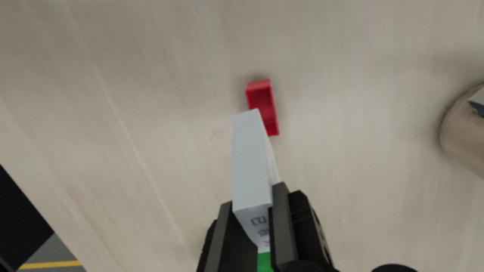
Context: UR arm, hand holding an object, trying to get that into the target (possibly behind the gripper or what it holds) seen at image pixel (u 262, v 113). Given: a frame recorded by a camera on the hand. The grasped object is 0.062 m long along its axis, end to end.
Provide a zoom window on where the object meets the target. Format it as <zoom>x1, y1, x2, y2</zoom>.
<zoom>150, 30, 390, 270</zoom>
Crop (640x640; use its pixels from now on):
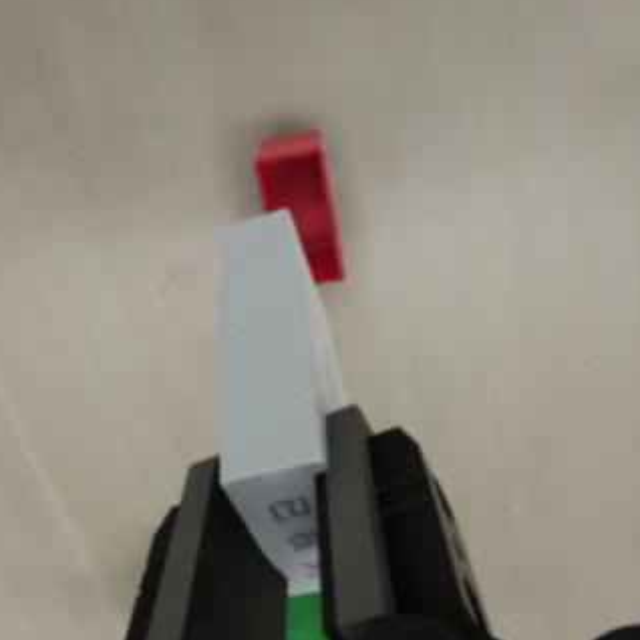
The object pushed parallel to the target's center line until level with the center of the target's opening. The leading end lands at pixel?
[283, 234]
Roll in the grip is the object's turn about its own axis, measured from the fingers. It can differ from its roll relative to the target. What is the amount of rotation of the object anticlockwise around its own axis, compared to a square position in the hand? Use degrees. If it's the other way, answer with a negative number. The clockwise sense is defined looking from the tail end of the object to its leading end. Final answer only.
-9
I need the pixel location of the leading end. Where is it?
[278, 279]
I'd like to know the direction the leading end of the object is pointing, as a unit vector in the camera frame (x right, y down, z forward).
[-0.02, -0.61, 0.79]
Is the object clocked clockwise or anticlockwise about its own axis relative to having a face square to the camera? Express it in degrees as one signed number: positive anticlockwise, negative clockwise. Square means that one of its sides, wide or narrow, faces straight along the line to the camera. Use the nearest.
12
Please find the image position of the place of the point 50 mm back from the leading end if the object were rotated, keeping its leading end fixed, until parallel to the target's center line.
[261, 420]
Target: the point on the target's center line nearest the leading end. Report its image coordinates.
[298, 267]
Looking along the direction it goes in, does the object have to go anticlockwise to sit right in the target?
No
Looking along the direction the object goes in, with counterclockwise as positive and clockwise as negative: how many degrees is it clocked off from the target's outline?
6°
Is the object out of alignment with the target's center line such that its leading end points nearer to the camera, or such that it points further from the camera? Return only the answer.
Nearer
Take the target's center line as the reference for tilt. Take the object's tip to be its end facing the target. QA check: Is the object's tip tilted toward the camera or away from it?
The tip is tilted 11° toward the camera.
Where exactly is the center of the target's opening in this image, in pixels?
[300, 223]
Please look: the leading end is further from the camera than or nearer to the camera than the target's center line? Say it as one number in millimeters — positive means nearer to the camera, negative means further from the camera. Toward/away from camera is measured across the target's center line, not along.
-4
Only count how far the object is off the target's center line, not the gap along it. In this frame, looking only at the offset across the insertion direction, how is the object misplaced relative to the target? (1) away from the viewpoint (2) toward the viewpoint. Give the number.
1
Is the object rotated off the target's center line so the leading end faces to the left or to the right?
Left
